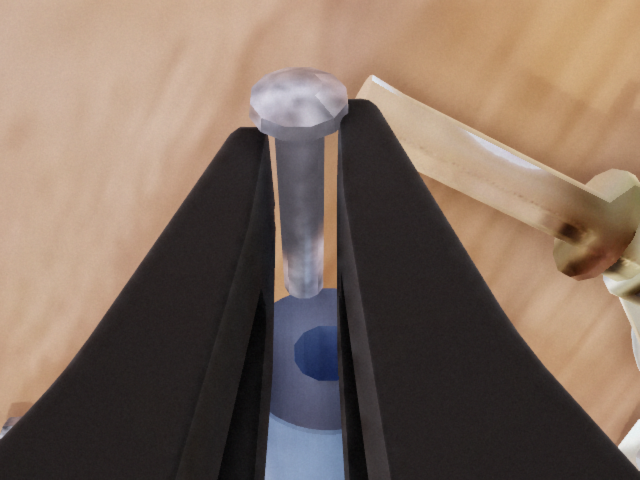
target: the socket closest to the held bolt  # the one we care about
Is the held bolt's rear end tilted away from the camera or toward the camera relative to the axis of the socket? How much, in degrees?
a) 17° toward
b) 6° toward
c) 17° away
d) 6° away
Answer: b
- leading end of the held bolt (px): [303, 282]
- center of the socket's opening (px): [327, 352]
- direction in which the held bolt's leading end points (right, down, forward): [0.00, 0.65, 0.76]
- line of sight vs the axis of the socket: 37°
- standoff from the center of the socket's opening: 13.1 mm
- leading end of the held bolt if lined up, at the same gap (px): [327, 283]
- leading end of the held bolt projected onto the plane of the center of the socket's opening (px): [306, 351]
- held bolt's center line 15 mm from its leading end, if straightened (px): [300, 180]
